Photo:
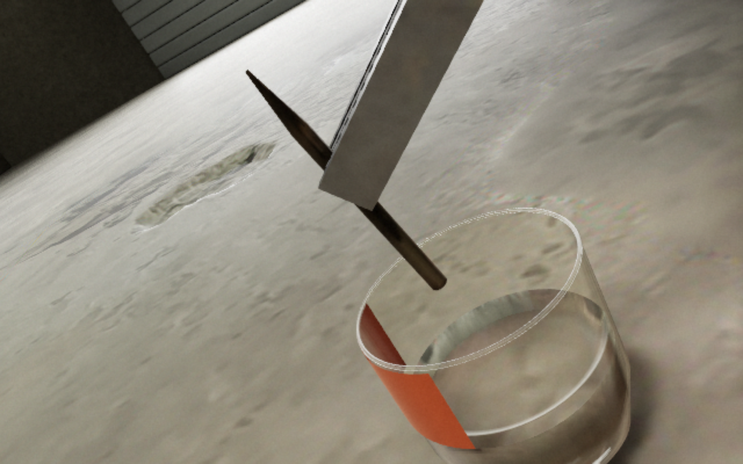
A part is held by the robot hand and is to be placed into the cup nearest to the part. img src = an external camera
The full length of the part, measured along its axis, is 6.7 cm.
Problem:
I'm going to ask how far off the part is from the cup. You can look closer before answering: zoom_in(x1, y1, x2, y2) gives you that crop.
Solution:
zoom_in(230, 24, 670, 464)
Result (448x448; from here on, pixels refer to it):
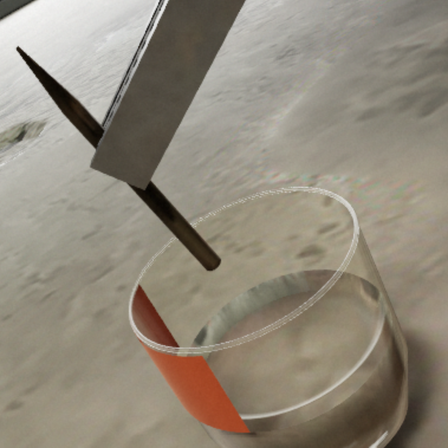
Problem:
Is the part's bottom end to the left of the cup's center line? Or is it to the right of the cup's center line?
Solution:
left
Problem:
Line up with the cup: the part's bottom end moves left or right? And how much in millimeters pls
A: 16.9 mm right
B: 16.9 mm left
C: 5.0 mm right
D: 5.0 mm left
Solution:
C
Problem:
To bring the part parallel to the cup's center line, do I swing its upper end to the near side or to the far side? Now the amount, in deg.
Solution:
far side, 1.2°
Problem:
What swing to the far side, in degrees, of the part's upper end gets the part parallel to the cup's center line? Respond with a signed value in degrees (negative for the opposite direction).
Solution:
1.2
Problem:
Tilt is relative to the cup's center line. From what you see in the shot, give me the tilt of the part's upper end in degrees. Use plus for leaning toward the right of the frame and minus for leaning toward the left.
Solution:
-10.9°
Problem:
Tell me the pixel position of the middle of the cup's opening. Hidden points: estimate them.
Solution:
(235, 259)
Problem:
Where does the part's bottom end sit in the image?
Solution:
(214, 265)
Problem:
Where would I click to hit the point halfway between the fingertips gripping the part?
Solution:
(120, 158)
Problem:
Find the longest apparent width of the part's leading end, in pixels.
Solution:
18 px
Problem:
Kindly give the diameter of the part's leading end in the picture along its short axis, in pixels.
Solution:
9 px
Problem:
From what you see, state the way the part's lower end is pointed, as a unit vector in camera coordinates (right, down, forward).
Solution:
[0.63, 0.68, 0.38]
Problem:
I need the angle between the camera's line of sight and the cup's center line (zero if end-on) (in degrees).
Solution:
59.6°
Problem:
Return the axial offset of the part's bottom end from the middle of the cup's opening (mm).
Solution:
1.4 mm
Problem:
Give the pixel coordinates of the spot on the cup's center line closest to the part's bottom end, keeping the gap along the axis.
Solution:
(232, 255)
